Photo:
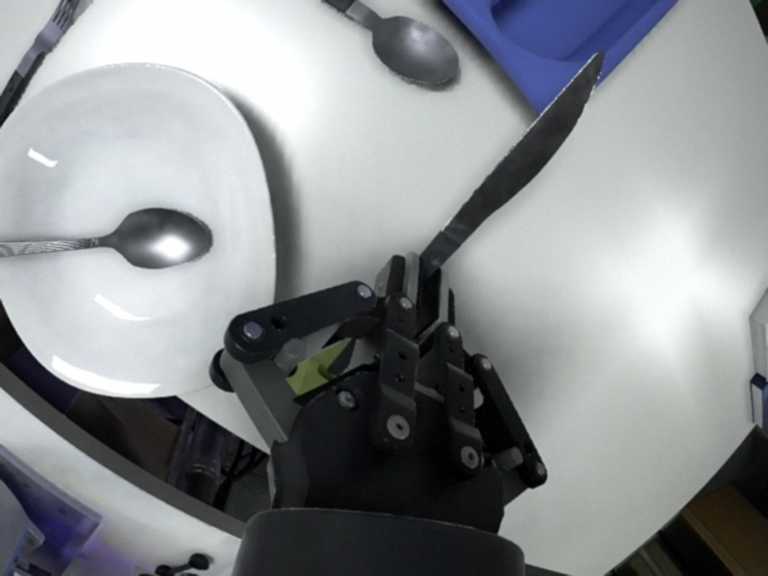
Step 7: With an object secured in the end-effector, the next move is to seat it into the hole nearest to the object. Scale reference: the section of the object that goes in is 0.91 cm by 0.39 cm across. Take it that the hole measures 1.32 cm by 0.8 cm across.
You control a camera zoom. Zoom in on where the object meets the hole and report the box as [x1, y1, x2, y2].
[280, 320, 380, 420]
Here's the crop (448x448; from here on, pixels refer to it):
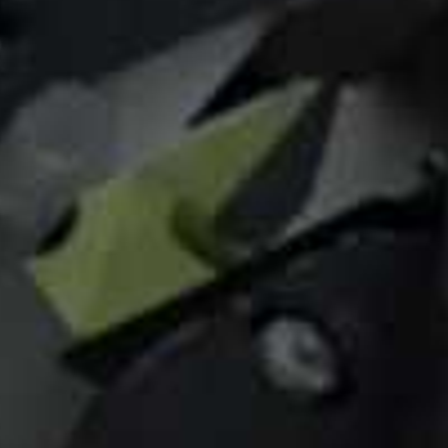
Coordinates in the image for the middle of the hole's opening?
(207,240)
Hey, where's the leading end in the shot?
(234,236)
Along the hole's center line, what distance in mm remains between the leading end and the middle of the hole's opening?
4.0 mm
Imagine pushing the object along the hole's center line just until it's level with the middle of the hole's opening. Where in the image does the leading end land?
(215,247)
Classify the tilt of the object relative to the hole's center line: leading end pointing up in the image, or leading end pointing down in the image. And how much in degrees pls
Down, 13.5°
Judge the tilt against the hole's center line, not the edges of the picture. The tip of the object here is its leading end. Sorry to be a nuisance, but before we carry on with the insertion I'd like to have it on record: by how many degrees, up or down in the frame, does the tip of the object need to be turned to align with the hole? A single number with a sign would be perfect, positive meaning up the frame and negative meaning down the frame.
+13.5°
